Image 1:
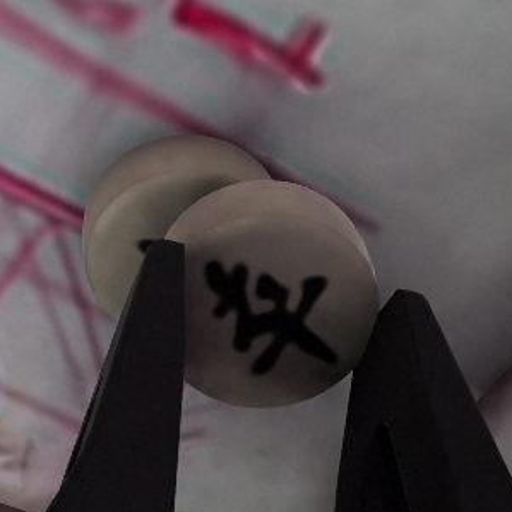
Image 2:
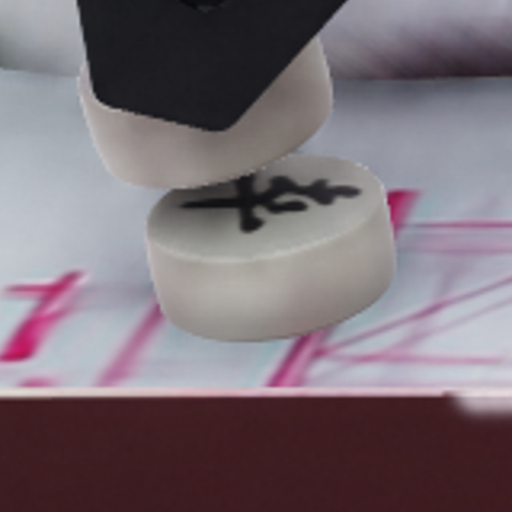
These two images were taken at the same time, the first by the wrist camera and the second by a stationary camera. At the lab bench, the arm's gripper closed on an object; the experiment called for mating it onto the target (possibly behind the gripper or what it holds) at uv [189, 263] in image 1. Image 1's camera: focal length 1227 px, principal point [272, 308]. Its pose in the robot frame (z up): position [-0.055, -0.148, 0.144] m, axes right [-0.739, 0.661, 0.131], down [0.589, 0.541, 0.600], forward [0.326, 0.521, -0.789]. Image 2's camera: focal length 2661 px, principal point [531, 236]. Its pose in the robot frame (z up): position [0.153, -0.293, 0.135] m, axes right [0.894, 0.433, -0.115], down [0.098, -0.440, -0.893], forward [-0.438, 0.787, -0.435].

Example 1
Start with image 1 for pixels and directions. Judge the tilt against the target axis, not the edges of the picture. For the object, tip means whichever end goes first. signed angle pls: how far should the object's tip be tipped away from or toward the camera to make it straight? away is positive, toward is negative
-7°
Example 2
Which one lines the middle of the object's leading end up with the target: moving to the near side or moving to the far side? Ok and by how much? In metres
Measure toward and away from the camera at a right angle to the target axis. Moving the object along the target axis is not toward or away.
0.0006 m to the far side
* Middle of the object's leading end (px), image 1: [260, 275]
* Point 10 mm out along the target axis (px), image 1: [195, 310]
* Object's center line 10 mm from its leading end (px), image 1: [268, 316]
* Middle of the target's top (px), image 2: [263, 202]
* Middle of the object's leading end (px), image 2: [219, 131]
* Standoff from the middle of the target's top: 0.0059 m
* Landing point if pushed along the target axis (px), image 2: [228, 179]
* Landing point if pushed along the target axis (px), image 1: [254, 248]
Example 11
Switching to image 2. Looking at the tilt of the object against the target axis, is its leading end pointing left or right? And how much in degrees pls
6° right
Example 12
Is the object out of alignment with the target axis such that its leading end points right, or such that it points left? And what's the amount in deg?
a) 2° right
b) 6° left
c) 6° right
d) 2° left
c
